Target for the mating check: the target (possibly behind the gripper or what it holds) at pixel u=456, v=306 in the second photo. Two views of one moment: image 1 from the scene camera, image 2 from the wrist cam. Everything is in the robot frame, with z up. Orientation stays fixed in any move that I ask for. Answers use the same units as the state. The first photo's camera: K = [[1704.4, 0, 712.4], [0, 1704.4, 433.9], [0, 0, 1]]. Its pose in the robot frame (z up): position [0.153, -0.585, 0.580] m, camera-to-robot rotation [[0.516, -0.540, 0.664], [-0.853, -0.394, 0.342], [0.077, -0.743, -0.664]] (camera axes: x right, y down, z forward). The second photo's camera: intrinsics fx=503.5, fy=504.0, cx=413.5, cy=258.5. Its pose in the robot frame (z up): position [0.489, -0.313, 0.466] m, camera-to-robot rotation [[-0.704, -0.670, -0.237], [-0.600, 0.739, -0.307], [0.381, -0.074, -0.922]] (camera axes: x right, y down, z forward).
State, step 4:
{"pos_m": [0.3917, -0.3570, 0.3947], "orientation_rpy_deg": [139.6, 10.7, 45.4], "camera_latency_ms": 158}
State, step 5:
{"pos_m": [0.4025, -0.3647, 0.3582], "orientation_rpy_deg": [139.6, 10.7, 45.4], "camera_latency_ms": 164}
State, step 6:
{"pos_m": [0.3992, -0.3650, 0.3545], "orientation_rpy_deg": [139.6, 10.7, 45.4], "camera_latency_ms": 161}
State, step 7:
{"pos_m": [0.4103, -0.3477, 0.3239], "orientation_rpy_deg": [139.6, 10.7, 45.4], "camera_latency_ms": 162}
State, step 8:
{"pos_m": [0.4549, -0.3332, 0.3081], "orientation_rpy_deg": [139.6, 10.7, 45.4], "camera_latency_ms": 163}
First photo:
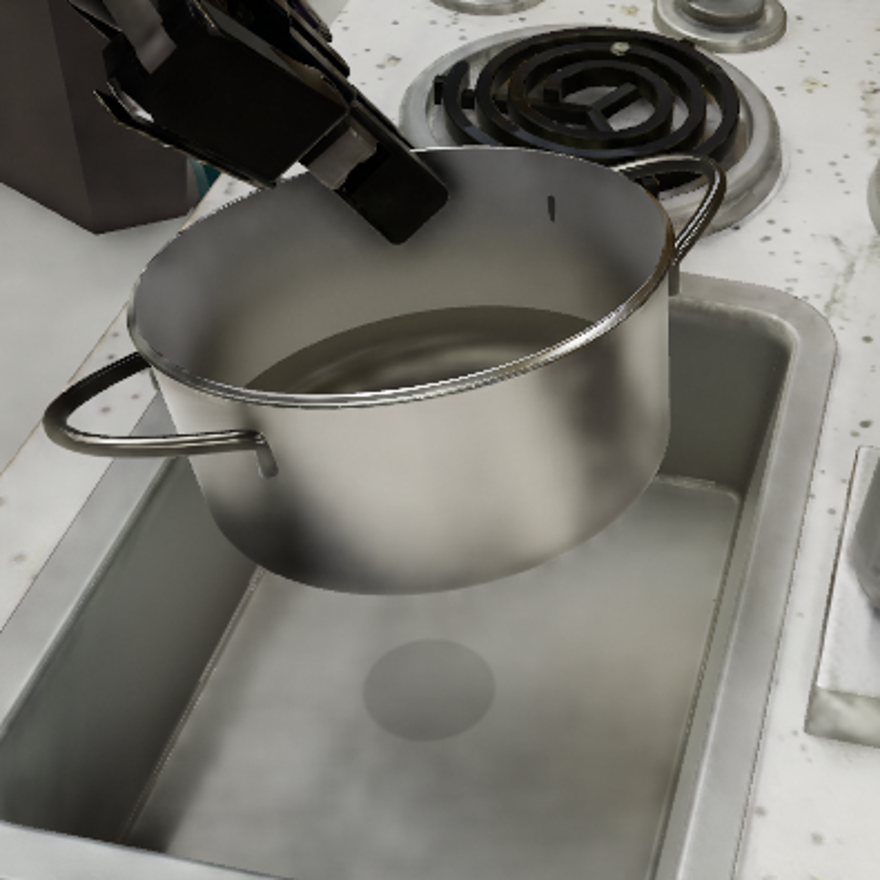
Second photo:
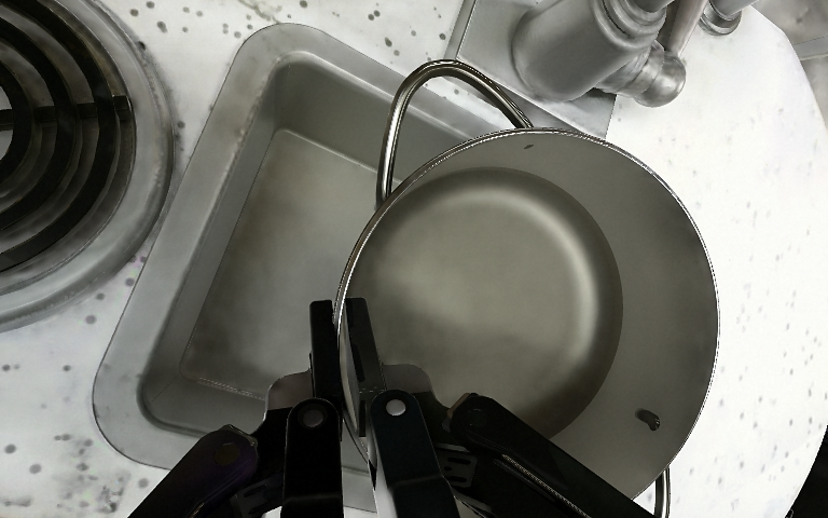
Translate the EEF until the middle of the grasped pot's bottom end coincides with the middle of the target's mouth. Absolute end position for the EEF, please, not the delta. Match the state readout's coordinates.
[0.4558, -0.3334, 0.2887]

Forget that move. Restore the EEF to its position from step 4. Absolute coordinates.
[0.3917, -0.3570, 0.3947]

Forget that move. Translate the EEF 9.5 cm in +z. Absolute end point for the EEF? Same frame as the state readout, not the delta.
[0.4549, -0.3332, 0.4031]
